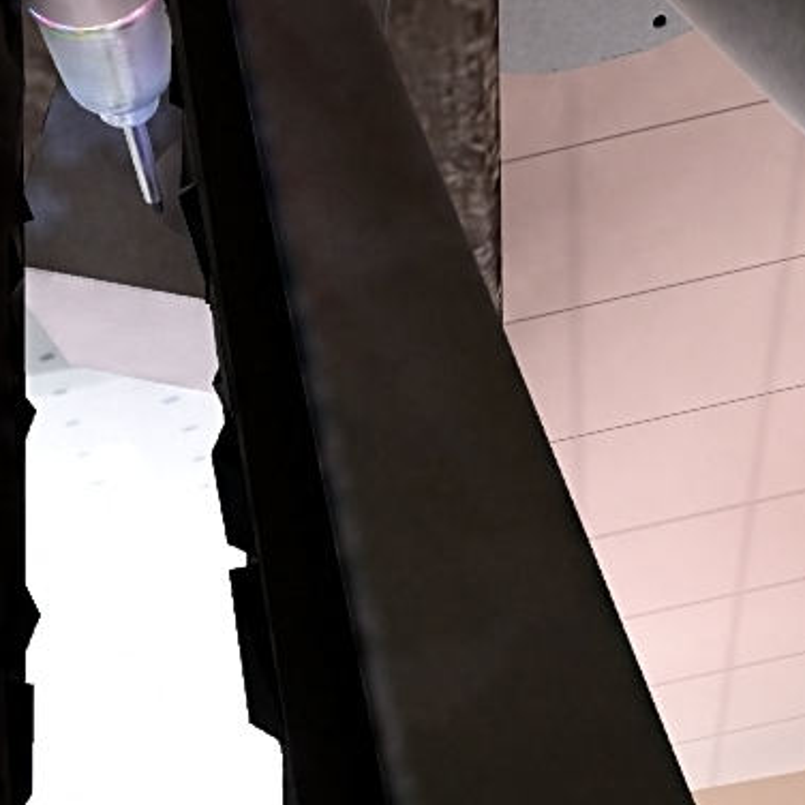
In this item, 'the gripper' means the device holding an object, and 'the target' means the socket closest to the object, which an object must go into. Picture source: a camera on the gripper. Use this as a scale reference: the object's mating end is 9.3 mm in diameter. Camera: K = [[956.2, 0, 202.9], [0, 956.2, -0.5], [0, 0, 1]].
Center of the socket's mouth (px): (210, 185)
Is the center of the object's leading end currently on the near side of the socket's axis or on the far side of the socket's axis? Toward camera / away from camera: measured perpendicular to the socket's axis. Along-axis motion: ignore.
Near side
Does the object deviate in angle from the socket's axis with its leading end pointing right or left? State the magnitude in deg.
Right, 1 deg
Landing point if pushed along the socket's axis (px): (162, 229)
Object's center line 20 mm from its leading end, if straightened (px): (136, 121)
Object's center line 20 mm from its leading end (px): (127, 98)
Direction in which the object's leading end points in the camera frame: [0.09, 0.63, 0.77]
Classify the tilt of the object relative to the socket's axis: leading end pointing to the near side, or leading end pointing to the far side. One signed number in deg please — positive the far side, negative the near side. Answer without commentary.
-6
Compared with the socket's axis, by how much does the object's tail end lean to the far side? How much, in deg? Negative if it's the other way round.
6
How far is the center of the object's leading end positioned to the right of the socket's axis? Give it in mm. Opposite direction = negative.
-5.7
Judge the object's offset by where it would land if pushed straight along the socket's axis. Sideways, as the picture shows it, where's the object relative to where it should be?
Too far left
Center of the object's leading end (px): (157, 210)
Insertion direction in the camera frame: [0.05, 0.54, 0.84]
